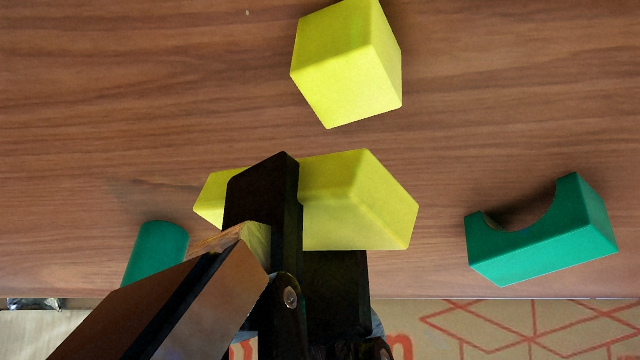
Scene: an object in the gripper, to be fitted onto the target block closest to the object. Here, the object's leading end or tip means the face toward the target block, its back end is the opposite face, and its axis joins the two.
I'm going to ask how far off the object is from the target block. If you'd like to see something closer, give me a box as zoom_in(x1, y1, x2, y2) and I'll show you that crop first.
zoom_in(150, 0, 500, 350)
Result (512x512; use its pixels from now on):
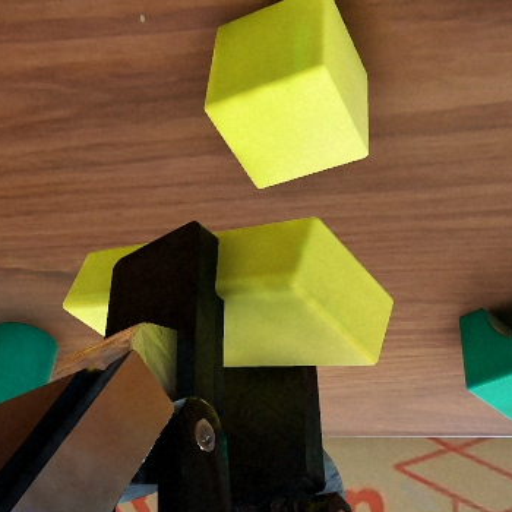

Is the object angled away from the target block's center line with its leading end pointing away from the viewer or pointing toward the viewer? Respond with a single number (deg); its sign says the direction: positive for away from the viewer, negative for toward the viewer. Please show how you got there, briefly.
Leading end at (232,272)
10 mm back along its center line: (217,316)
If it were straight, that would be at (227,313)
The difference has a component of 4.4 px away from the viewer
At about 2.82 px/mm, that's 4.4 / 2.82 = 1.6 mm
Its back end leans asin(1.6 / 10) = 9° that way, so its leading end points toward the viewer
=> -9

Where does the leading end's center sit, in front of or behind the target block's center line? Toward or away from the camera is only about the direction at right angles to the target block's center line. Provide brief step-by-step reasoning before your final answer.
Leading end at (232,272), target block at (287,134)
Gap along the axis ≈ 35.5 mm
Pushed straight on, it lands at (246,149)
Its miss has a component of 18.8 px away from the viewer
Scale that way ≈ 3.21 px/mm
Offset = 18.8 / 3.21 = 5.9 mm
=> behind

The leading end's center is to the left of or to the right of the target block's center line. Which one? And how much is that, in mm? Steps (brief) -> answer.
Leading end at (232,272), target block at (287,134)
Gap along the axis ≈ 35.5 mm
Pushed straight on, it lands at (246,149)
Its miss has a component of 39.7 px to the left
Scale that way ≈ 4.4 px/mm
Offset = 39.7 / 4.4 = 9.0 mm
=> 9.0 mm left

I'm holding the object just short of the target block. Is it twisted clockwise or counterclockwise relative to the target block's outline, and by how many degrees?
Counterclockwise, 9 degrees.

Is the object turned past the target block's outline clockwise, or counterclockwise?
counterclockwise

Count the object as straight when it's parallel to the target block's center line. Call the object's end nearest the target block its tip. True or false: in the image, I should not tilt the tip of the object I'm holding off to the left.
False
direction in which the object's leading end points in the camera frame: [0.28, -0.84, 0.46]
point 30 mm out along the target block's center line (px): (280,237)
